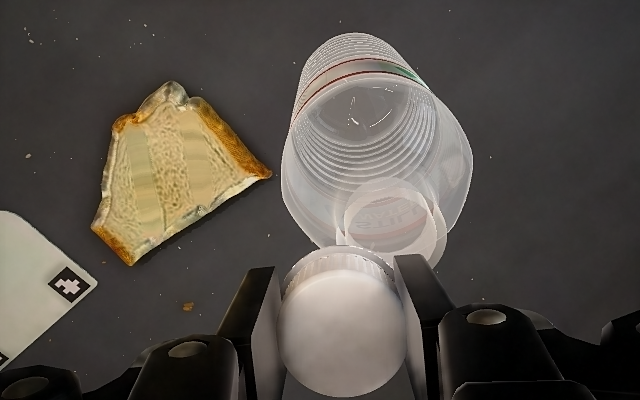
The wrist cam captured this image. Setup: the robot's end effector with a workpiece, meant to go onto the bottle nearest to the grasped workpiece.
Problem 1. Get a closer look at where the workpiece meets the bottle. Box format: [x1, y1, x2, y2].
[140, 40, 500, 400]
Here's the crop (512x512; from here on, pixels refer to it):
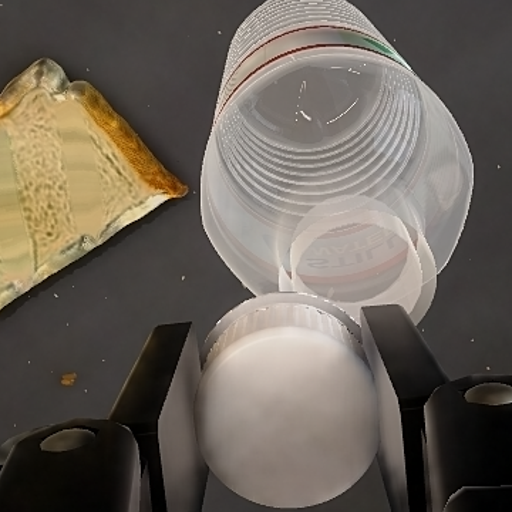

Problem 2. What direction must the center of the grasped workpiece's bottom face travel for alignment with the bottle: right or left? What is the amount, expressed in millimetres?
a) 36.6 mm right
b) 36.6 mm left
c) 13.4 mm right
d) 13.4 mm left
c

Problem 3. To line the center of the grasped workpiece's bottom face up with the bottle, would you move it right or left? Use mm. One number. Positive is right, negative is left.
13.4

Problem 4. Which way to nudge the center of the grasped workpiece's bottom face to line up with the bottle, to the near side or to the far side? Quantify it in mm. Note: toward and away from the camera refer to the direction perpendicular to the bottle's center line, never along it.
4.5 mm to the near side

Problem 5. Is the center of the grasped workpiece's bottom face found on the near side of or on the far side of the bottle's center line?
Far side

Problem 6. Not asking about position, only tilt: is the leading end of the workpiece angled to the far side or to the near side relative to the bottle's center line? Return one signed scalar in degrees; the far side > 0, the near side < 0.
13

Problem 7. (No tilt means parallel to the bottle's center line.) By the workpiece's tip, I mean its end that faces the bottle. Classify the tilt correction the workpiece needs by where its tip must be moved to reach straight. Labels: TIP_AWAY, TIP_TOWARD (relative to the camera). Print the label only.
TIP_TOWARD
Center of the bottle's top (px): [357, 282]
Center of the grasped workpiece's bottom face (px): [287, 378]
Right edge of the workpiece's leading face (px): [377, 366]
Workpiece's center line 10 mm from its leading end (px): [287, 403]
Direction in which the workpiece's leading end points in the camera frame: [0.03, -0.16, 0.99]
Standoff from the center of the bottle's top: 19.6 mm
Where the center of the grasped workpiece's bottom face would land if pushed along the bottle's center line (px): [283, 316]
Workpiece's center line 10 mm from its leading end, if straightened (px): [289, 418]
